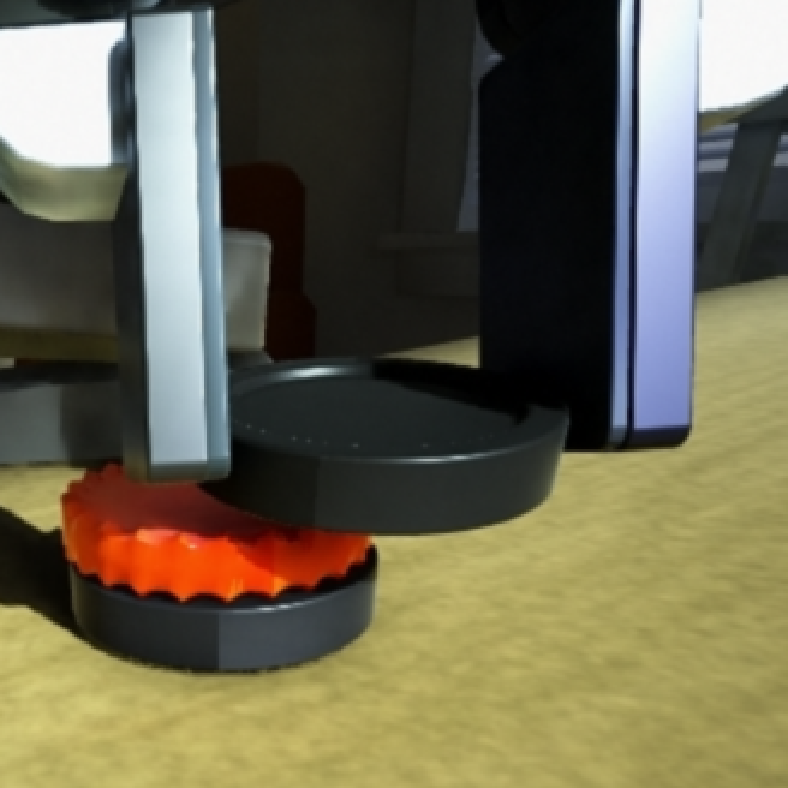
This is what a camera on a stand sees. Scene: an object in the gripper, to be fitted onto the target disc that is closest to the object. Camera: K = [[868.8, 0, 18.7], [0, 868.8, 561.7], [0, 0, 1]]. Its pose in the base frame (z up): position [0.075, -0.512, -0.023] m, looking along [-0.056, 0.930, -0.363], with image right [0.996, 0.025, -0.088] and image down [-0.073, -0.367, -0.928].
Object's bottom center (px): (358,466)
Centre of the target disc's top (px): (211,485)
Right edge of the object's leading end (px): (549,471)
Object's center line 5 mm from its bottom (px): (363,415)
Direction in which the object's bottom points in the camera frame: [0.07, 0.89, 0.44]
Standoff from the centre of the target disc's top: 3.3 mm
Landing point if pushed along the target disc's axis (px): (356,500)
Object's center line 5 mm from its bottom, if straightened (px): (361,414)

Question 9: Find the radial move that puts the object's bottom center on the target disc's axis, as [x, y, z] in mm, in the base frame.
[-12.3, 8.4, 0.0]

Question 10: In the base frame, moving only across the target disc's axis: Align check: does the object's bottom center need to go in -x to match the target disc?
Yes

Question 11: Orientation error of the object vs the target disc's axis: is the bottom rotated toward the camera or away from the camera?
Away

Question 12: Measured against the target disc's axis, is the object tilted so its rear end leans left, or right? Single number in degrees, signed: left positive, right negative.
-2

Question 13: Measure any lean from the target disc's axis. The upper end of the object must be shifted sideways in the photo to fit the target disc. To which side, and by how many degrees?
Left, 2°

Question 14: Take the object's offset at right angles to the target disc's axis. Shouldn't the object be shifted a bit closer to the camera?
No

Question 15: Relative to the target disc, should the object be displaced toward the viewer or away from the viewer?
Away from the viewer

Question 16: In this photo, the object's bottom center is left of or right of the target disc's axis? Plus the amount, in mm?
Right, 14.0 mm

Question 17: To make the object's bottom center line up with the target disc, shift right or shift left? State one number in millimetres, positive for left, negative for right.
14.0

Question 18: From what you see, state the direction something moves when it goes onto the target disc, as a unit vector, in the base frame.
[0.00, 0.00, -1.00]

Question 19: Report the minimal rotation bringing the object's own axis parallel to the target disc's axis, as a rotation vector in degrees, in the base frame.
[-5, -1, 0]
